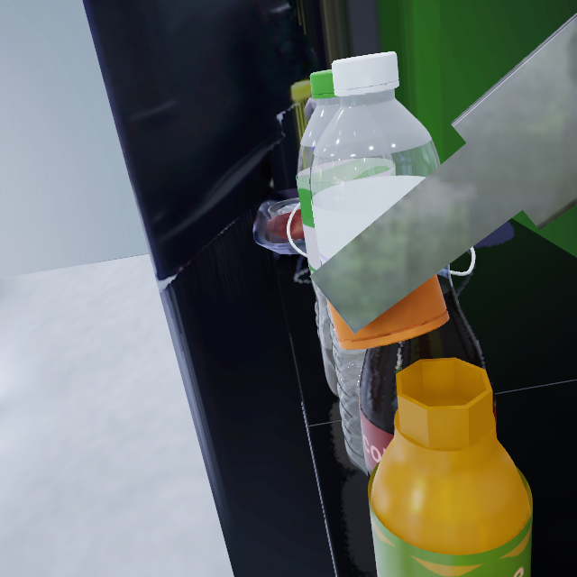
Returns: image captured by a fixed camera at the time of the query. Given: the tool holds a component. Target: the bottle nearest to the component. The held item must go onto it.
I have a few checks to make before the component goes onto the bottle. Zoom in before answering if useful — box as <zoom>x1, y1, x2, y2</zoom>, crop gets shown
<zoom>280, 180, 560, 460</zoom>
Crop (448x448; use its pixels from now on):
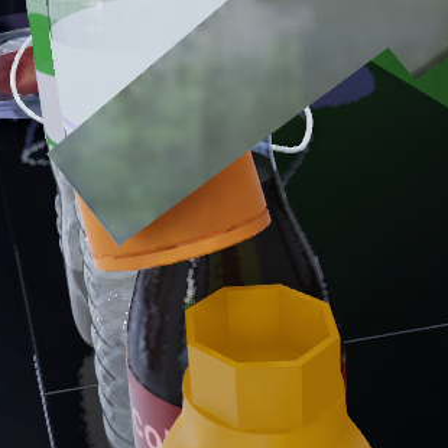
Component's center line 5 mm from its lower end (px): [174, 218]

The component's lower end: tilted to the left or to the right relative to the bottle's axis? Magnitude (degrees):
12° right

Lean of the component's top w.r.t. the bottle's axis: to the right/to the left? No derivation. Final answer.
Left
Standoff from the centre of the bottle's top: 11.3 mm
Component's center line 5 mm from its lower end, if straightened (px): [179, 220]
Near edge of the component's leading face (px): [172, 264]

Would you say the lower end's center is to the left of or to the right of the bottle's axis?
Left
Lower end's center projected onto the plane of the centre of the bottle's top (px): [186, 298]
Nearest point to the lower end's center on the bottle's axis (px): [256, 267]
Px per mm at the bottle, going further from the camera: 3.3
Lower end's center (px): [181, 245]

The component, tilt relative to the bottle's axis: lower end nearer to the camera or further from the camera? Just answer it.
Nearer

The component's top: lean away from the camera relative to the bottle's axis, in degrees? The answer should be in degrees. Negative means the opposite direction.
19
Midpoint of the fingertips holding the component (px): [125, 173]
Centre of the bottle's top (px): [259, 323]

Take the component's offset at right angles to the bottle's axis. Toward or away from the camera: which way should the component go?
Toward the camera

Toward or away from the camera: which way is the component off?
Away from the camera
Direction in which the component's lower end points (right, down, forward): [0.28, 0.96, 0.04]
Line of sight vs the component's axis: 80°
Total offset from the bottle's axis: 15.3 mm
